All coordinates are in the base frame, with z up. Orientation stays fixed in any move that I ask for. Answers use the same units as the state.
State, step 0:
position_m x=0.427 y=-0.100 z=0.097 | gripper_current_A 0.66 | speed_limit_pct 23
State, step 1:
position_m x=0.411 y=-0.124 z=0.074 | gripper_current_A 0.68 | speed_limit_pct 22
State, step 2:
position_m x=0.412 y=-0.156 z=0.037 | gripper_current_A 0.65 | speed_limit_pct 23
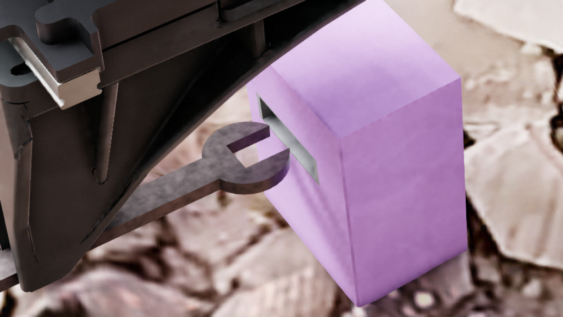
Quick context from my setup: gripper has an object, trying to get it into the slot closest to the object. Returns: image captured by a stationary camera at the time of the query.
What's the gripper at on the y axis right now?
-0.156
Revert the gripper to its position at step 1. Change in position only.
x=-0.001 y=0.032 z=0.037
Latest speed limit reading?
23%
